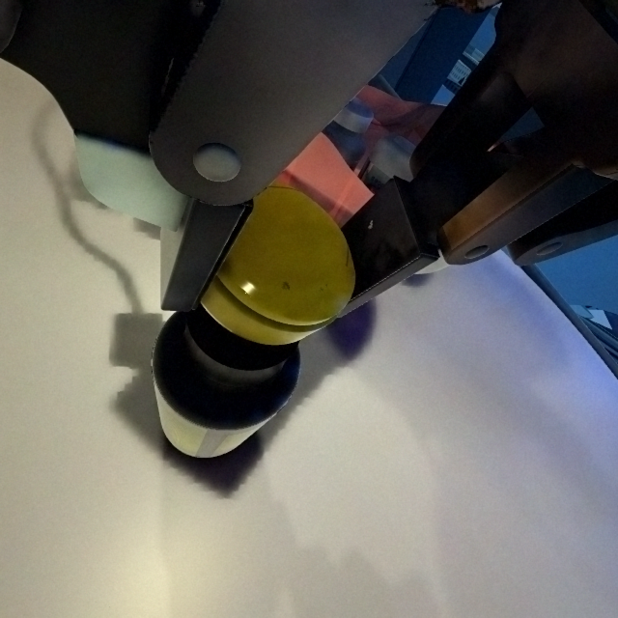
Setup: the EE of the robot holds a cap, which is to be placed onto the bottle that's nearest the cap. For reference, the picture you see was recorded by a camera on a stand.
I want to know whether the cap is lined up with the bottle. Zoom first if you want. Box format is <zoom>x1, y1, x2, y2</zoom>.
<zoom>110, 180, 350, 420</zoom>
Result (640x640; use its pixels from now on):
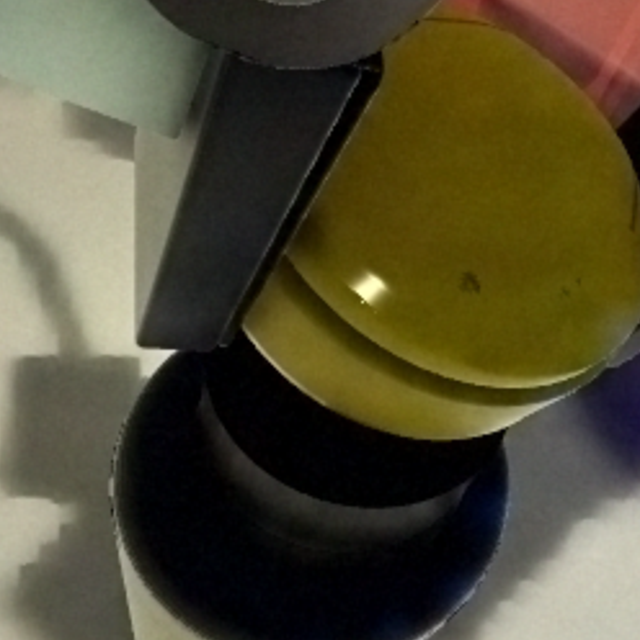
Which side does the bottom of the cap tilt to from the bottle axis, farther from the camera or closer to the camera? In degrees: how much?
farther, 3°
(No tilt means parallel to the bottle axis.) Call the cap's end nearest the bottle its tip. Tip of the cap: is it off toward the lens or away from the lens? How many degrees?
Away from the lens, 3°
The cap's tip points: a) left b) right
a
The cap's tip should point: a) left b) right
b
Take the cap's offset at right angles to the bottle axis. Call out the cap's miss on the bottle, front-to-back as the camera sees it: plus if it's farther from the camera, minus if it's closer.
+8.9 mm
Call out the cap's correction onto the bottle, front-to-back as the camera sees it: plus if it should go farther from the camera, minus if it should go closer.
-8.9 mm
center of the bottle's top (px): (372, 361)
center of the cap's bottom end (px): (417, 252)
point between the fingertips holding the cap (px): (400, 271)
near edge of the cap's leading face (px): (345, 417)
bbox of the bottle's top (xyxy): [202, 239, 515, 509]
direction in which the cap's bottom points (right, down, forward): [-0.52, 0.40, 0.75]
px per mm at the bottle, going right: 9.9
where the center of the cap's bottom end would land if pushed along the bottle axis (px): (398, 298)
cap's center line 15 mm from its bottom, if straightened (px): (462, 145)
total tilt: 11°
